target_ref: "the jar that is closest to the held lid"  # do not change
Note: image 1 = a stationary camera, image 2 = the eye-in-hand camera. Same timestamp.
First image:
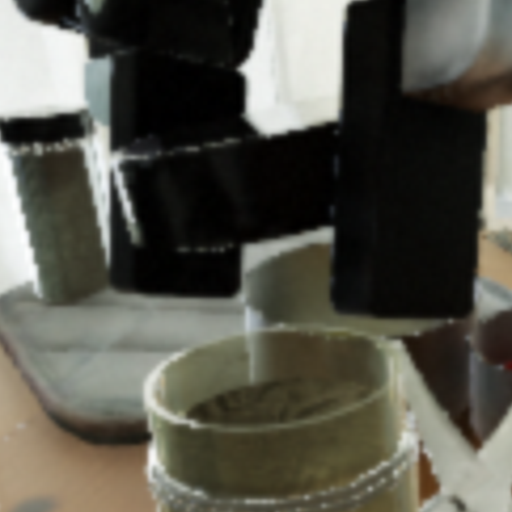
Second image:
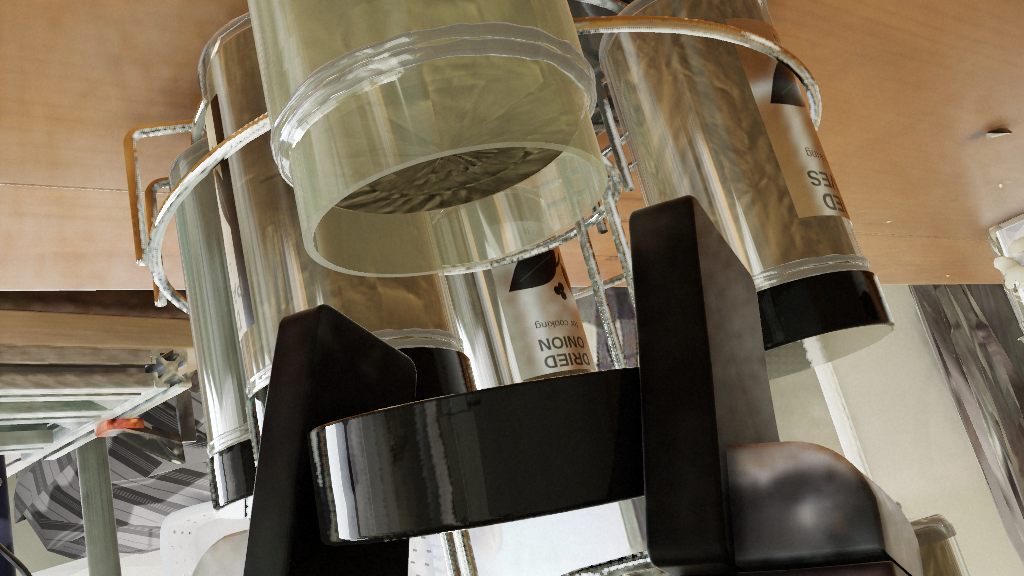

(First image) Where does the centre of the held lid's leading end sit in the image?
(287, 204)
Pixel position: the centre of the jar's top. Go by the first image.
(274, 371)
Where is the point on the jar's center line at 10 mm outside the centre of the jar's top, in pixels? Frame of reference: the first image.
(266, 312)
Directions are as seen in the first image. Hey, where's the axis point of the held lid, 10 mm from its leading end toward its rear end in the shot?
(271, 135)
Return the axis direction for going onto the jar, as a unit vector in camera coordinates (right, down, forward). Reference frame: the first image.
[0.07, 0.90, 0.43]
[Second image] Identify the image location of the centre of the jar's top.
(458, 218)
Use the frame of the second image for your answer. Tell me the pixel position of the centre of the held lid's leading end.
(502, 402)
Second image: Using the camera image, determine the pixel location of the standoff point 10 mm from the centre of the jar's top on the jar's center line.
(476, 289)
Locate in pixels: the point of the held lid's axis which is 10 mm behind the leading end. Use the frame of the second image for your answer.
(517, 488)
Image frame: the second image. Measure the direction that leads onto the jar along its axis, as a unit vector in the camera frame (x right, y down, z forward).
[-0.24, -0.93, 0.29]
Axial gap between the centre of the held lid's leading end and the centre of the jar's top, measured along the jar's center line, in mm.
25.7 mm
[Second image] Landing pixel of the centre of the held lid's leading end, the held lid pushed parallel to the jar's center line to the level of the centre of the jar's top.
(454, 203)
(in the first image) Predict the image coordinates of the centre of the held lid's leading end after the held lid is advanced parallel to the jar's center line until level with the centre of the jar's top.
(305, 365)
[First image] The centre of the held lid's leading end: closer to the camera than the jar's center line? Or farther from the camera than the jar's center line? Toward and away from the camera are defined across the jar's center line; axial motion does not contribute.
Farther
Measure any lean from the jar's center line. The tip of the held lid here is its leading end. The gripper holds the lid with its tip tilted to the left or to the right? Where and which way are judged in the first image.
The tip is tilted to the right.
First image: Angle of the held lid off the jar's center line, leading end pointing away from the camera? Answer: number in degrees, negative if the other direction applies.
-2.6
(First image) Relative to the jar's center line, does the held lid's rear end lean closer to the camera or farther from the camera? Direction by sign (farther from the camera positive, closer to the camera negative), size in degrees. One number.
2.6
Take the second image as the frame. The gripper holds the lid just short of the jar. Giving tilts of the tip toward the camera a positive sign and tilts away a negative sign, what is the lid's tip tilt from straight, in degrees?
+6.0°
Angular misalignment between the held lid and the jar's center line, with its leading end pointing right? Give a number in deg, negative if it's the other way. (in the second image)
4.1
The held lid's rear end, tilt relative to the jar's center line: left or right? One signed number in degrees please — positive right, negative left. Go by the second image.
-4.1
